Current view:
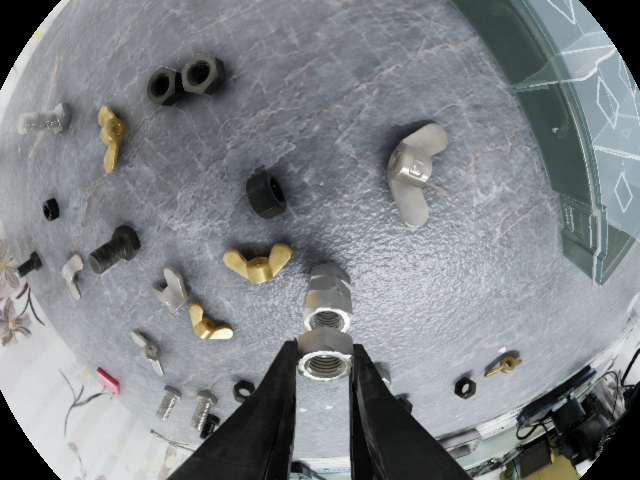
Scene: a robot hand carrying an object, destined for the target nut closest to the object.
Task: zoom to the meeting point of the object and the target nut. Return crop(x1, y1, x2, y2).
crop(260, 300, 360, 400)
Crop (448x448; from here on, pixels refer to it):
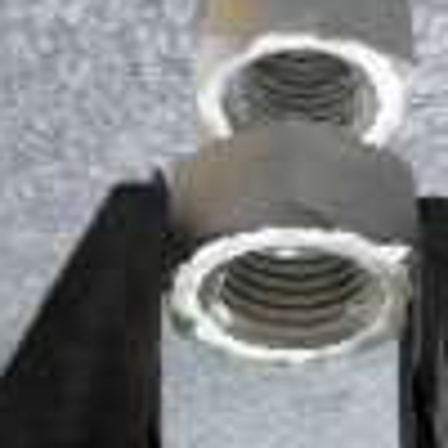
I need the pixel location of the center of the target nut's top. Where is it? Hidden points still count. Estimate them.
[298, 107]
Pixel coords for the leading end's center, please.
[292, 201]
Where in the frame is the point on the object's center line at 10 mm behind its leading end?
[291, 277]
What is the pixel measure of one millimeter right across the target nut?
9.2
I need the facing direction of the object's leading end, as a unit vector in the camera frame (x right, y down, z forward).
[0.02, -0.40, 0.92]
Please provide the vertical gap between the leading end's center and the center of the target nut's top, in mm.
12.4
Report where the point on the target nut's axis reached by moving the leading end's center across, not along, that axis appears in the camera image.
[295, 190]
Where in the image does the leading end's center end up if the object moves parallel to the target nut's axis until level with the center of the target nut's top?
[295, 118]
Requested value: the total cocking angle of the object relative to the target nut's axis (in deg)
1
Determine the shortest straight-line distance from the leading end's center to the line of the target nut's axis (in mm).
1.8
